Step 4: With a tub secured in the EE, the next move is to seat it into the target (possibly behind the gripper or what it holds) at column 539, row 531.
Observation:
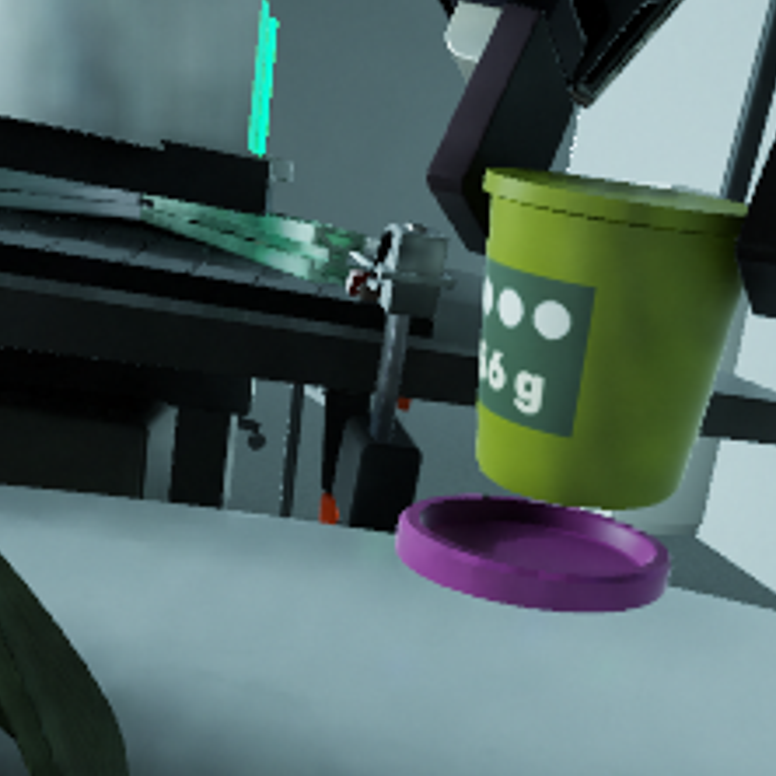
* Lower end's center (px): [579, 472]
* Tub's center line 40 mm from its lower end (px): [610, 246]
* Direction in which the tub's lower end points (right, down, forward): [-0.15, 0.93, 0.34]
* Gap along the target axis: 12.3 mm
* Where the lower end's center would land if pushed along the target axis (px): [567, 537]
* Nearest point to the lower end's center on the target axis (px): [550, 466]

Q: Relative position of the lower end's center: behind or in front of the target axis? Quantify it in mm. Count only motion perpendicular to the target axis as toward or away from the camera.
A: Unclear from this view: probably between 3.0 mm in front and 8.0 mm behind. I'd look again from closer, or from another side.

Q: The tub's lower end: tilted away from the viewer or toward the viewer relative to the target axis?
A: Away

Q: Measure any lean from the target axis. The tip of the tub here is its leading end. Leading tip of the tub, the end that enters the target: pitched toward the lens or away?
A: Away

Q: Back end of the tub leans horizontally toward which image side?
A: Left

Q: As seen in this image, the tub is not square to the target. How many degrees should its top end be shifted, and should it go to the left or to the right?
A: 2 degrees, to the right
